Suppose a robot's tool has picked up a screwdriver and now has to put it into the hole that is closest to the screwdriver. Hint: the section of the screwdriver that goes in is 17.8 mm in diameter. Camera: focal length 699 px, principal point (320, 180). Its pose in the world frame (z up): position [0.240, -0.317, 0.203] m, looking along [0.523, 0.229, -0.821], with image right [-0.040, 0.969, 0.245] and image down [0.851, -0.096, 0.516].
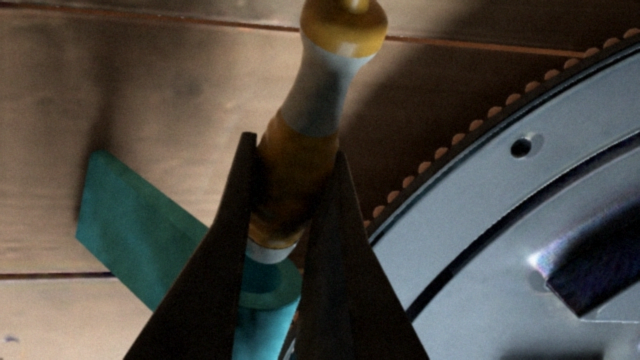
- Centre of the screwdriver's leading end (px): (263, 246)
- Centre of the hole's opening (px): (248, 271)
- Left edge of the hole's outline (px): (215, 260)
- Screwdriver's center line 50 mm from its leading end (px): (313, 108)
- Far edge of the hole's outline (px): (255, 252)
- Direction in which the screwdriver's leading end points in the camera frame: [-0.27, 0.65, 0.71]
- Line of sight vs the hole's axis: 55 deg
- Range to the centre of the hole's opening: 19.1 cm
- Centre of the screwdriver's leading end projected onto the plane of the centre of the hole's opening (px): (253, 275)
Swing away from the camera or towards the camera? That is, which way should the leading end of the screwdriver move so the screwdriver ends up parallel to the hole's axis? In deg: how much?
Towards, 19 deg
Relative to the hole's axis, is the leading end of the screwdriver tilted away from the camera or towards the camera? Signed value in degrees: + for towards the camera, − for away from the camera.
-19
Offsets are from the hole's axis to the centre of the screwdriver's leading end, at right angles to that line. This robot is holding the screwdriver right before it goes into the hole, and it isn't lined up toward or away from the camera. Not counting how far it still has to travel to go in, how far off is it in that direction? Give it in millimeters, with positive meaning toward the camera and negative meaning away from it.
+1.2 mm
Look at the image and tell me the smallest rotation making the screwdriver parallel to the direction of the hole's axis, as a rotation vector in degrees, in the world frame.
[-5, -18, -6]
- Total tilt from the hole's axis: 19 deg
